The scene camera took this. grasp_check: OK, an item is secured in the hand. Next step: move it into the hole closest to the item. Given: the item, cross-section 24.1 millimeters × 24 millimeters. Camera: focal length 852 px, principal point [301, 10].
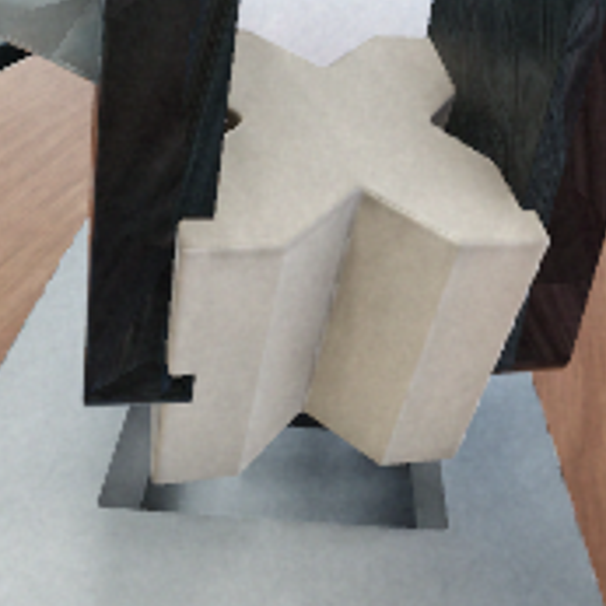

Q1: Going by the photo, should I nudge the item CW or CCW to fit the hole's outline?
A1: Nudge it 14° CW.

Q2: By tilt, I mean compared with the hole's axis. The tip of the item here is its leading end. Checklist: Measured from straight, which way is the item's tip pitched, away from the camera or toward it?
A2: The tip is pitched 15° away from the camera.

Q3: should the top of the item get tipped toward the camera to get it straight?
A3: no

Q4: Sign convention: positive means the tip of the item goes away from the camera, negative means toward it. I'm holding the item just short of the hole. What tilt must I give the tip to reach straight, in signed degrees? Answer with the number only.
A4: -15

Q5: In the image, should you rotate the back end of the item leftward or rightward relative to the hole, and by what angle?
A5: Leftward, 7°

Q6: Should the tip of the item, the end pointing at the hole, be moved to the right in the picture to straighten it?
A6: Yes

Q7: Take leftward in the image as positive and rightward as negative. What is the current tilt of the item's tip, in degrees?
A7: 7°
